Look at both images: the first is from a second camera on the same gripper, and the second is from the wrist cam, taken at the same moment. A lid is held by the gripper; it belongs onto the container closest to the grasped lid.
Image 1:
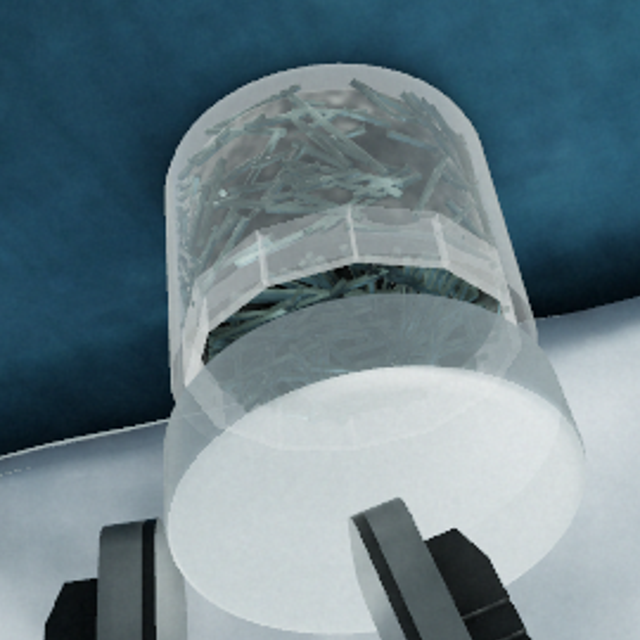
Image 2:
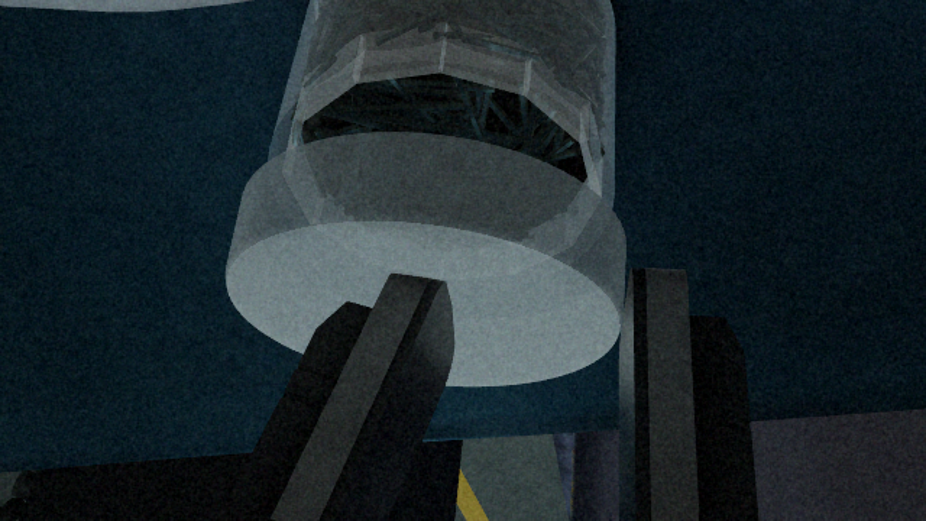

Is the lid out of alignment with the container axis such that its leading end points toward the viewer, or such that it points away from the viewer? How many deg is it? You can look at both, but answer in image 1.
10° away

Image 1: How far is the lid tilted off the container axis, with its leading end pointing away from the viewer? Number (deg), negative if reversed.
10

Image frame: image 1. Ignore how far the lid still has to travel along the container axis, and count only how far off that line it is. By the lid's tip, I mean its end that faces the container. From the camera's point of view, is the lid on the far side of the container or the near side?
The far side

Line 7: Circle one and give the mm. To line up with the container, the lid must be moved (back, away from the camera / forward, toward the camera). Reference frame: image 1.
Forward, toward the camera, 1.9 mm

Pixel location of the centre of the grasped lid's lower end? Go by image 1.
(367, 444)

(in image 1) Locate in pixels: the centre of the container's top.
(356, 364)

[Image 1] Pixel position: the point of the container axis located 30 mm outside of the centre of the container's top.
(389, 565)

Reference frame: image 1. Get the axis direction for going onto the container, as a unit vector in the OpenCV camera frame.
[-0.15, -0.77, 0.62]

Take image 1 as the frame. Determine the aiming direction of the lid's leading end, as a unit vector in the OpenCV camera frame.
[-0.16, -0.64, 0.75]

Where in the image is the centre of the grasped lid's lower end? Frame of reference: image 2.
(432, 239)

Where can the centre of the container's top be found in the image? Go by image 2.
(441, 185)

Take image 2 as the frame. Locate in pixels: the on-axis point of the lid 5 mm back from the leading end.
(428, 271)

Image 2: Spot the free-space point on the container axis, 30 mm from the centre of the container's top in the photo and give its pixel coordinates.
(417, 356)

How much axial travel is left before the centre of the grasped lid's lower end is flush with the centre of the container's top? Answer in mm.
11.8 mm

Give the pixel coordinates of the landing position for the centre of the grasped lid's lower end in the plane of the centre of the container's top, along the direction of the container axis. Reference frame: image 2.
(441, 177)

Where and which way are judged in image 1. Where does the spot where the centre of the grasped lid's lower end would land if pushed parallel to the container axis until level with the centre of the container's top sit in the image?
(355, 372)

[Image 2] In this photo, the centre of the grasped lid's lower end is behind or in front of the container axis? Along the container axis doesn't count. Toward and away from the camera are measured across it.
in front

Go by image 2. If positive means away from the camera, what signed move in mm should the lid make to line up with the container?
+1.9 mm
